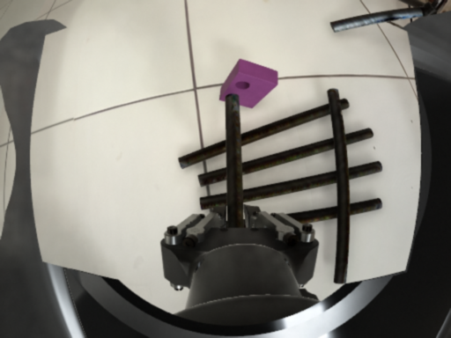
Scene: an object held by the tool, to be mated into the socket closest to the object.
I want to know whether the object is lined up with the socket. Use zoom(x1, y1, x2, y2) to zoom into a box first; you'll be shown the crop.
zoom(180, 60, 280, 160)
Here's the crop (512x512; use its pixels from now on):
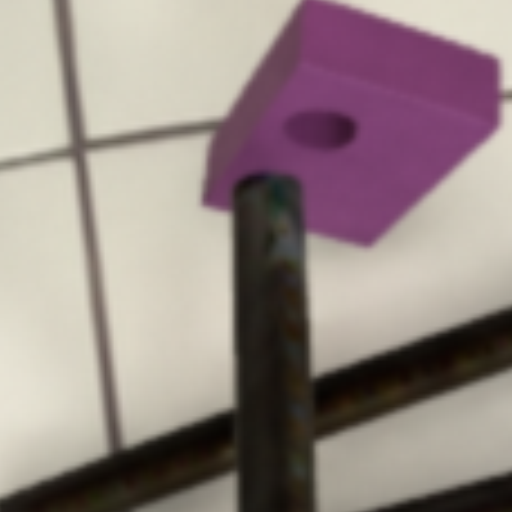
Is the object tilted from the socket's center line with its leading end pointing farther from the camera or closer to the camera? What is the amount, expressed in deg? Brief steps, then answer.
If it were straight, the object would be seen about 60° from end-on
It's seen about 56° from end-on
Its tail end leans 60 - 56 = 4° closer to the camera, so its leading end points farther from the camera
Answer: Farther, 4°
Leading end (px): (268, 192)
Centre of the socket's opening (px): (321, 130)
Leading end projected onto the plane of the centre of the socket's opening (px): (274, 136)
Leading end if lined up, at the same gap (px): (317, 187)
